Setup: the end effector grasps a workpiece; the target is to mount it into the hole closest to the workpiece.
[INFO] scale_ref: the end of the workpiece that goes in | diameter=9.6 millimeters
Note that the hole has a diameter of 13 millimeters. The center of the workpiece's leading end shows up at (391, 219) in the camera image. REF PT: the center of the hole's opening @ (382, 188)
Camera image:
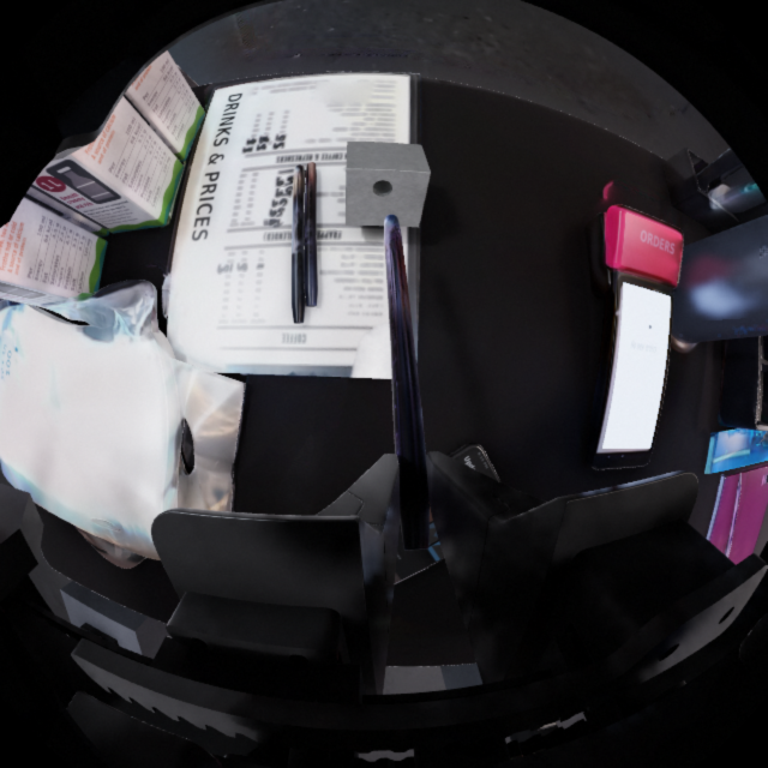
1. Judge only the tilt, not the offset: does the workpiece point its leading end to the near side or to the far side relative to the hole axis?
Far side
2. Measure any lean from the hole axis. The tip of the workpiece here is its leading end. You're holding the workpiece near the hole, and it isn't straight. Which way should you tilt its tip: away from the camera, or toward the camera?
toward
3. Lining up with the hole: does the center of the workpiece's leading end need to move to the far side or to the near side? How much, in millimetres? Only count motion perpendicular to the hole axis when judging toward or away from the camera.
Far side, 0.6 mm
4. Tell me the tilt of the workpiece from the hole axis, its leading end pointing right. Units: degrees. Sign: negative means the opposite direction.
+1
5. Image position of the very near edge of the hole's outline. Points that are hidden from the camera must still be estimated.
(381, 180)
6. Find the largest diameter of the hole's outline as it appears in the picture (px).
20 px
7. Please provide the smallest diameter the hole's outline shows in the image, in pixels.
16 px
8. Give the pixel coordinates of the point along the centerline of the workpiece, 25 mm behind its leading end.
(393, 245)
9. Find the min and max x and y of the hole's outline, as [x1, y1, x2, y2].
[372, 180, 392, 196]
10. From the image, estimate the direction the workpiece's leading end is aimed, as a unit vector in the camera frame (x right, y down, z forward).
[-0.04, -0.87, 0.49]
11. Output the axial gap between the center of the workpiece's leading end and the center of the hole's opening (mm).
35.1 mm
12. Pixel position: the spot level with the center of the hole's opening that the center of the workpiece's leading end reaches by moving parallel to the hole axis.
(386, 187)
